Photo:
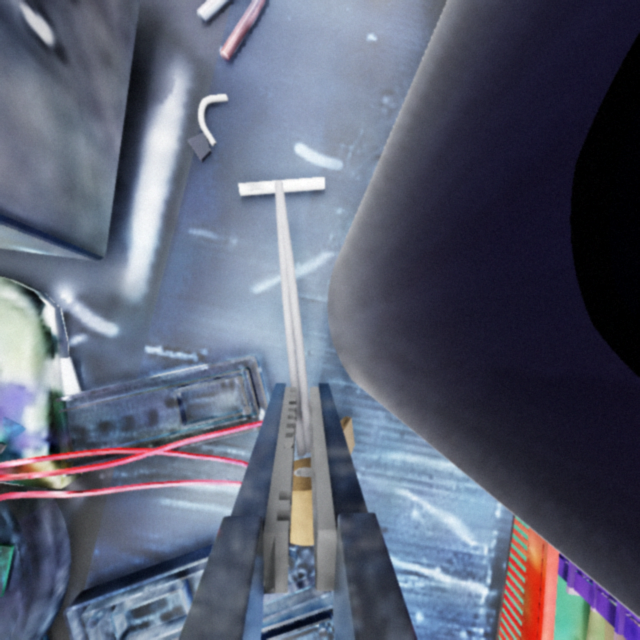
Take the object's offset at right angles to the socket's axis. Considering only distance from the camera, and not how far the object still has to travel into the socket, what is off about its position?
It is too far from the camera
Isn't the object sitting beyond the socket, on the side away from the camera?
Yes
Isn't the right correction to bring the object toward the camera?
Yes
